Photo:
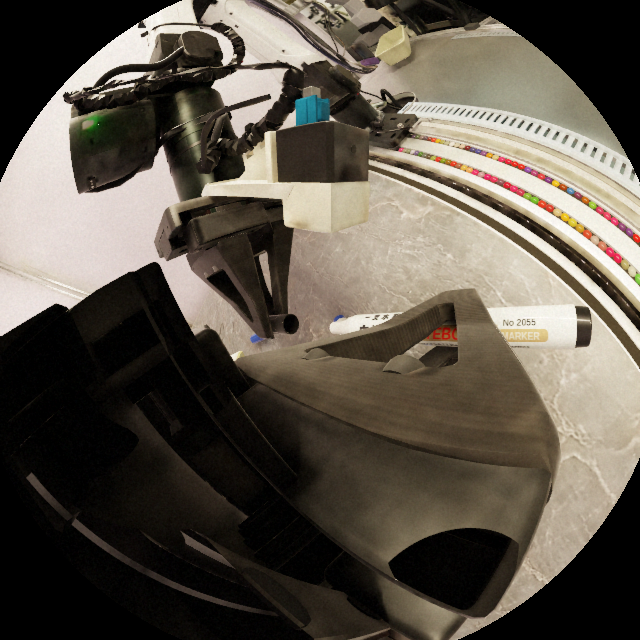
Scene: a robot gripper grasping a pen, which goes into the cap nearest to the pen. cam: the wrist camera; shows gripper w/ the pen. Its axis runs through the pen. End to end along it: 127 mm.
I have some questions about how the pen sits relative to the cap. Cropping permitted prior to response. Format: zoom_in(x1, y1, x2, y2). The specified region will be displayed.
zoom_in(270, 290, 390, 410)
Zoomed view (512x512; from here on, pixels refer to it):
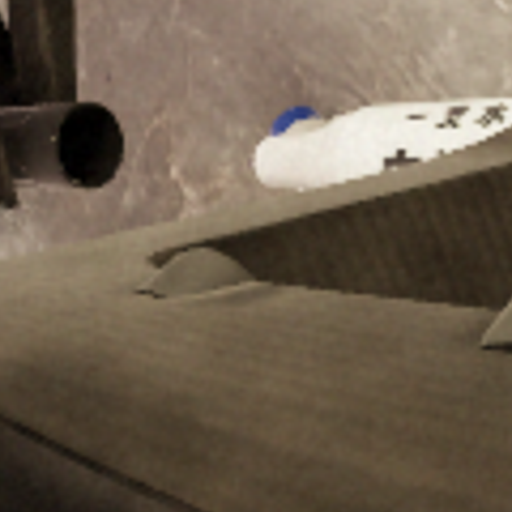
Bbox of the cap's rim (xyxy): [59, 107, 120, 184]
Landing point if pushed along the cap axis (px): (104, 161)
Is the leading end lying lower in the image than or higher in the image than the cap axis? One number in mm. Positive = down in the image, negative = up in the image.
3
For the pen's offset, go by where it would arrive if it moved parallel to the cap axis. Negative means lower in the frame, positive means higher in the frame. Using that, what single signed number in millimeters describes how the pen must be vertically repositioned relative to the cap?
+3 mm
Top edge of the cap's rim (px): (90, 106)
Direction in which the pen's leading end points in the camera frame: [-0.60, 0.02, 0.80]
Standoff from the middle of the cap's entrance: 32 mm
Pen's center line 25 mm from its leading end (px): (382, 162)
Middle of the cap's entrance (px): (90, 145)
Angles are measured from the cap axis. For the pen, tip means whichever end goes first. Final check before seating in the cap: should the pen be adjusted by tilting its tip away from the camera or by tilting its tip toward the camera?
It should be adjusted by tilting its tip 7° toward the camera.
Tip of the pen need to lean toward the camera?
Yes
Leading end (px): (250, 161)
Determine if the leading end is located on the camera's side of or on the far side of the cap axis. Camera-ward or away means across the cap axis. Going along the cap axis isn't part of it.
Far side
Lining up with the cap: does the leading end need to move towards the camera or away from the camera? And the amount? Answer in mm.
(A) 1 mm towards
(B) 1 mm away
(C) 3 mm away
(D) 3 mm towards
D
